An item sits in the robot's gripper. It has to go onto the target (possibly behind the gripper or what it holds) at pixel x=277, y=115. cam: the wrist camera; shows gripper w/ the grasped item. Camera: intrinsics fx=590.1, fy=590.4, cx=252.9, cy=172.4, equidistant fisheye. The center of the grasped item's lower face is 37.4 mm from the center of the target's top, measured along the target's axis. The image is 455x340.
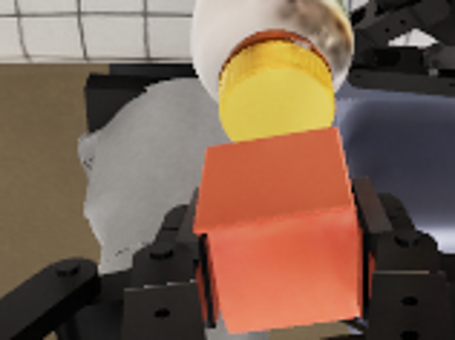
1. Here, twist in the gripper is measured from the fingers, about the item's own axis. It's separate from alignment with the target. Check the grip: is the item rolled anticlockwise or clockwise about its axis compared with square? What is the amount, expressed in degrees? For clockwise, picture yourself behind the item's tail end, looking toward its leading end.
Anticlockwise, 7°

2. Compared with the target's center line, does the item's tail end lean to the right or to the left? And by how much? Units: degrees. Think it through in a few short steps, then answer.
Leading end at (282, 188)
30 mm back along its center line: (285, 263)
If it were straight, that would be at (287, 276)
The difference has a component of 1.4 px to the left
At about 4.2 px/mm, that's 1.4 / 4.2 = 0.3 mm
Its tail end leans asin(0.3 / 30) = 1° that way, so its leading end points to the right
Final answer: Left, 1°

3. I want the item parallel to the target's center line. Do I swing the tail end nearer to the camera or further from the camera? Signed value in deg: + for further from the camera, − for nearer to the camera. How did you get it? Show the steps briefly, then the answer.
If it were straight, the item would be seen about 45° from end-on
It's seen about 36° from end-on
Its tail end leans 45 - 36 = 9° nearer to the camera, so its leading end points further from the camera
Final answer: 9

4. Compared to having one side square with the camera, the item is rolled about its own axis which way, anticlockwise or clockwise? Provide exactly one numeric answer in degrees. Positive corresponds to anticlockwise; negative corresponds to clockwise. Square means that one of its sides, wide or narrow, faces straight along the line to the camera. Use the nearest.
8
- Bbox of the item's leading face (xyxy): [204, 123, 351, 245]
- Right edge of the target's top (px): (334, 112)
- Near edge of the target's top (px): (274, 67)
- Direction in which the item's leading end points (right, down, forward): [0.01, -0.56, 0.83]
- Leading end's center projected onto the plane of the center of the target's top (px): (276, 107)
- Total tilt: 9°
